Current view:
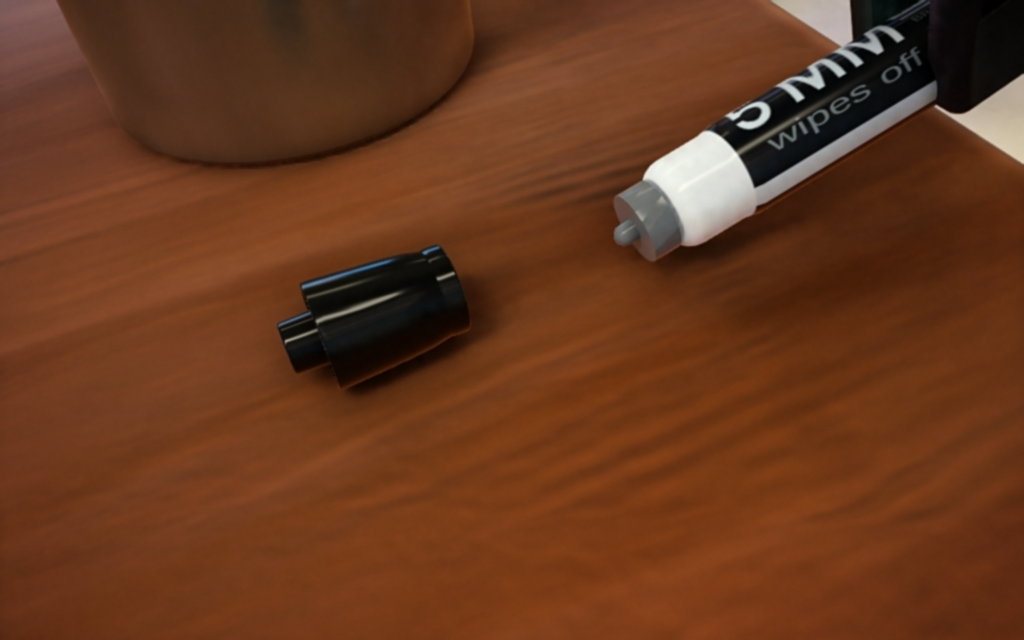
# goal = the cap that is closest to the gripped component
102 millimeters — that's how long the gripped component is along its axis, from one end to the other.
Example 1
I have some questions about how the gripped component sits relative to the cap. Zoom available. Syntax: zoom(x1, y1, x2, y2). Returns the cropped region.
zoom(420, 0, 1010, 590)
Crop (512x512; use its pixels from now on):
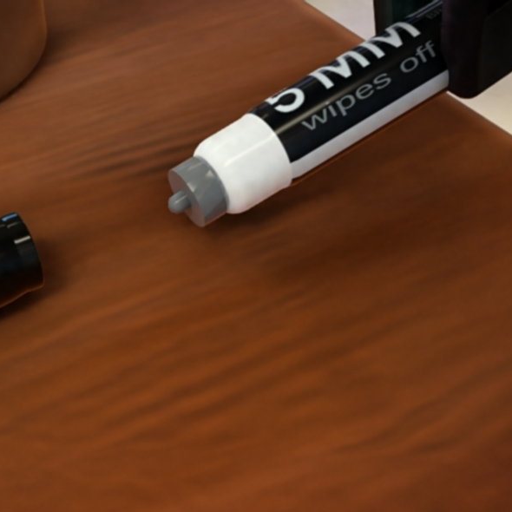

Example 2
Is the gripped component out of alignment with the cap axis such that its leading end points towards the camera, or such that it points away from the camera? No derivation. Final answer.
away

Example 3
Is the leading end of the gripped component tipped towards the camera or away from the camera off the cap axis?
away

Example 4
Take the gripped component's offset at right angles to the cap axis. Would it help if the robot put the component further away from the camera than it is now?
Yes

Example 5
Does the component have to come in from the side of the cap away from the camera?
No

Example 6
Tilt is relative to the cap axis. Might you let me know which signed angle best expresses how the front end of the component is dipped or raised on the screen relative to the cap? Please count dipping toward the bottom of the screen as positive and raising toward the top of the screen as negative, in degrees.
+10°

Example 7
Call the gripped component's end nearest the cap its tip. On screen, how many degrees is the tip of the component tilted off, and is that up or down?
10°, down

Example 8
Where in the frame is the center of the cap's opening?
(28, 249)

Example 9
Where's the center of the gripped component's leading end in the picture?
(169, 208)

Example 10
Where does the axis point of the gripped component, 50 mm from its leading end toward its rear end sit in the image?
(376, 84)

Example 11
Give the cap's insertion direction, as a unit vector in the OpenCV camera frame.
[-0.90, 0.35, -0.24]

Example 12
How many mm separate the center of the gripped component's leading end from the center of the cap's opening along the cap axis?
29 mm

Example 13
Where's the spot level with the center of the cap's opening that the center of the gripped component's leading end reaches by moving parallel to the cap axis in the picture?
(34, 259)

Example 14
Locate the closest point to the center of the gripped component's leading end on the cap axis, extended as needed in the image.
(161, 199)
